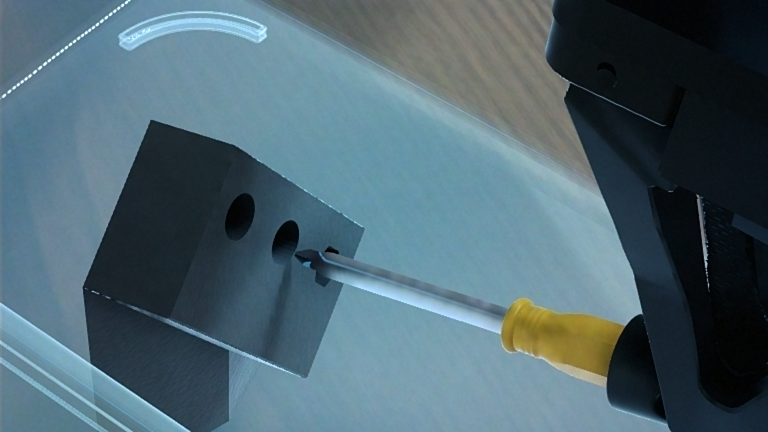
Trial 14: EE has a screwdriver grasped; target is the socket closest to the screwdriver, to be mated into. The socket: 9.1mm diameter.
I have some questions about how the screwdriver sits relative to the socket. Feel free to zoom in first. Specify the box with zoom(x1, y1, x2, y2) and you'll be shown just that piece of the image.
zoom(190, 160, 420, 390)
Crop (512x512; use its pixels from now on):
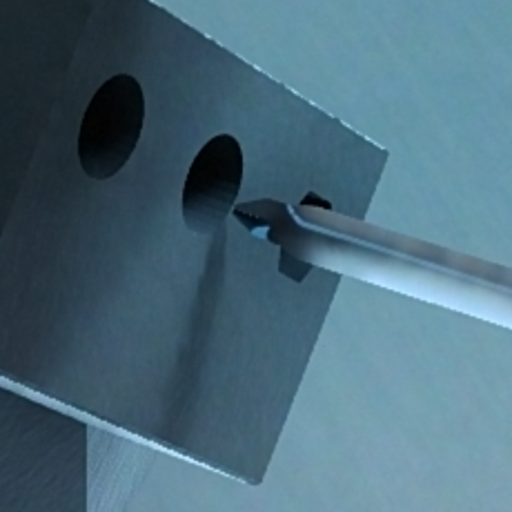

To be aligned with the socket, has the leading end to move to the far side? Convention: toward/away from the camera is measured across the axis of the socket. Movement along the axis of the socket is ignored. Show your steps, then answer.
Leading end at [235, 209], socket at [212, 184]
Gap along the axis ≈ 1.2 mm
Pushed straight in, it lands at [224, 206]
Its miss has a component of 17.5 px to the far side
Scale that way ≈ 5.86 px/mm
Offset = 17.5 / 5.86 = 3.0 mm
So: No

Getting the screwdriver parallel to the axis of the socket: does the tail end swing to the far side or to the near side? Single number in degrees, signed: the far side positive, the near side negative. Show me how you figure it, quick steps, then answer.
If it were straight, the screwdriver would be seen about 60° from end-on
It's seen about 59° from end-on
Its tail end leans 60 - 59 = 1° to the near side, so its leading end points to the far side
So: 1

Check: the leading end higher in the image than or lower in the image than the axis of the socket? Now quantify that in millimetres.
Lower, 1.5 mm
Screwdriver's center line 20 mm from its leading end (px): [427, 271]
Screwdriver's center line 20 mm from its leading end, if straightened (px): [427, 274]
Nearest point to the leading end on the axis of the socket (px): [224, 188]
